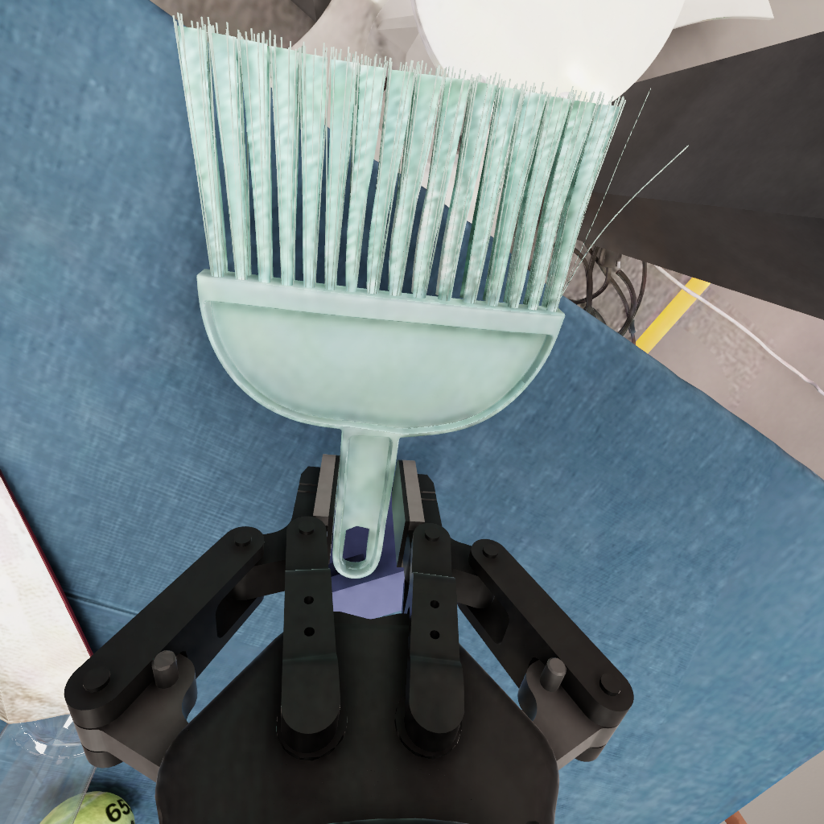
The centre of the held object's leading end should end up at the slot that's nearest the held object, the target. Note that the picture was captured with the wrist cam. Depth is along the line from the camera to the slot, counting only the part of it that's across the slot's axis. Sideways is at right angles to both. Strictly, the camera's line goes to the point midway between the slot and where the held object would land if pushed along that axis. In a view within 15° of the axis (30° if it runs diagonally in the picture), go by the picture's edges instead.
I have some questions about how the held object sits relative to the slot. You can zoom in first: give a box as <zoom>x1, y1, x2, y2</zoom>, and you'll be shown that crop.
<zoom>220, 410, 430, 620</zoom>
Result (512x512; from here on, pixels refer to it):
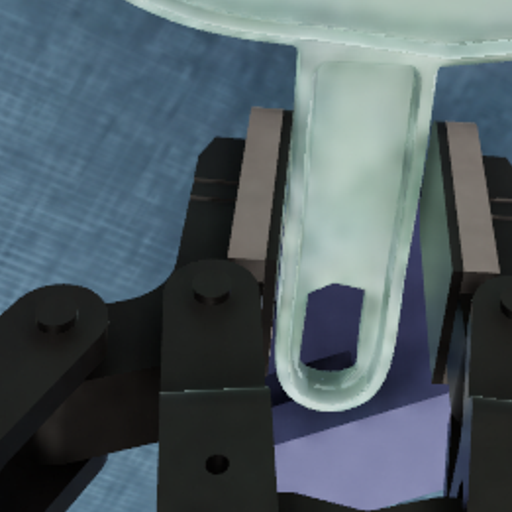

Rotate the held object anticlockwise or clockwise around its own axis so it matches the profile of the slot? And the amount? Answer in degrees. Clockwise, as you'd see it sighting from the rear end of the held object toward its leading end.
anticlockwise, 2°

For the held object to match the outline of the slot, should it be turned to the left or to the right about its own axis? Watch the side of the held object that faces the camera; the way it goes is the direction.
right

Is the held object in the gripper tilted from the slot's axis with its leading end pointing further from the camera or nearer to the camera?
further

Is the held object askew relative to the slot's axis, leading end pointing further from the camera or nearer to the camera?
further

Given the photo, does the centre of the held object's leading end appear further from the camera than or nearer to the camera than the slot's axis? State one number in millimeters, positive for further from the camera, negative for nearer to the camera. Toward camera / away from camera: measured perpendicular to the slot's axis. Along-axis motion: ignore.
-10.0
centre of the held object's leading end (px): (327, 397)
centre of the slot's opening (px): (298, 381)
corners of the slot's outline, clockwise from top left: (246, 381), (351, 349), (353, 382), (244, 415)
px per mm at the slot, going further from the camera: 3.4
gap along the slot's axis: 2.0 mm
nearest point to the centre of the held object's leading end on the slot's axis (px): (295, 374)
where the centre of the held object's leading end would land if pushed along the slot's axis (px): (331, 404)
